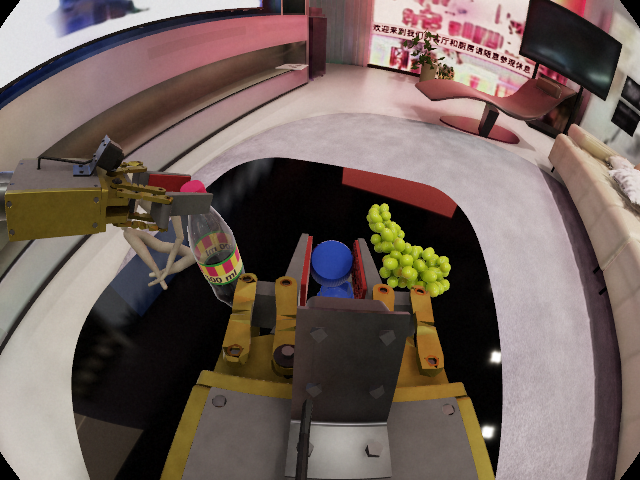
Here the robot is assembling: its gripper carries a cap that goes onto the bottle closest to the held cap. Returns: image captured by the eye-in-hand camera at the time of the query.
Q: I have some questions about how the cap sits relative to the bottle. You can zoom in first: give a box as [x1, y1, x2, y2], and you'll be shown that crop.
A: [270, 230, 370, 330]
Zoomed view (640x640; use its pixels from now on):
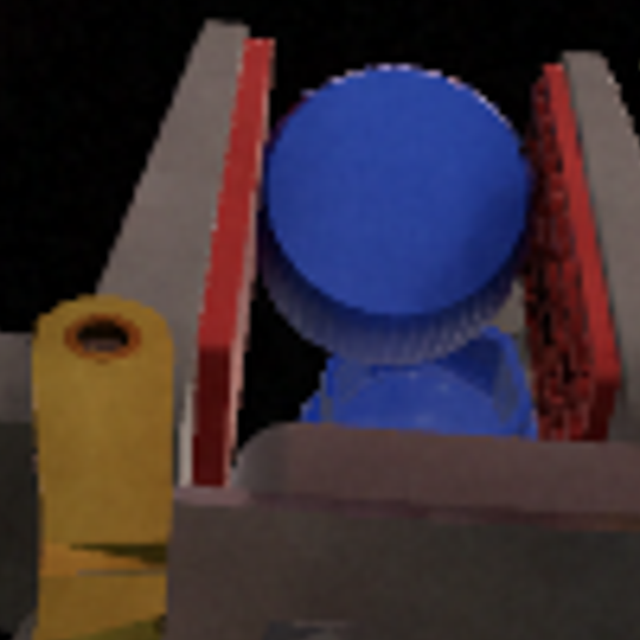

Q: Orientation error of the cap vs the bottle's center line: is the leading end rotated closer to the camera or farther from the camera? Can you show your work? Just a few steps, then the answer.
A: Leading end at (388, 235)
10 mm back along its center line: (394, 207)
If it were straight, that would be at (393, 180)
The difference has a component of 23.3 px closer to the camera
At about 7.35 px/mm, that's 23.3 / 7.35 = 3.2 mm
Its rear end leans asin(3.2 / 10) = 19° that way, so its leading end points farther from the camera
Answer: farther

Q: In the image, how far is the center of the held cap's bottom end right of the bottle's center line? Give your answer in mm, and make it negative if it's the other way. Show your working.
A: Leading end at (388, 235), bottle at (427, 387)
Gap along the axis ≈ 17.8 mm
Pushed straight on, it lands at (381, 322)
Its miss has a component of 52.7 px left
Scale that way ≈ 8.39 px/mm
Offset = 52.7 / 8.39 = 6.3 mm
Answer: -6.3

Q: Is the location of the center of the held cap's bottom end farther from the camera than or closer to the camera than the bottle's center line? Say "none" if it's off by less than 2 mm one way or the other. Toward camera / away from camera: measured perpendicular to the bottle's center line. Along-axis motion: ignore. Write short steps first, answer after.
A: Leading end at (388, 235), bottle at (427, 387)
Gap along the axis ≈ 17.8 mm
Pushed straight on, it lands at (381, 322)
Its miss has a component of 59.4 px farther from the camera
Scale that way ≈ 7.04 px/mm
Offset = 59.4 / 7.04 = 8.4 mm
Answer: farther

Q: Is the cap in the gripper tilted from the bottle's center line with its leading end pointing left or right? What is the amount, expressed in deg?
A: left, 2°
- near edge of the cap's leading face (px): (372, 366)
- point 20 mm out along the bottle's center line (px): (440, 291)
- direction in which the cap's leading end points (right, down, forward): [-0.02, 0.40, 0.92]
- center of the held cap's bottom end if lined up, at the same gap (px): (438, 303)
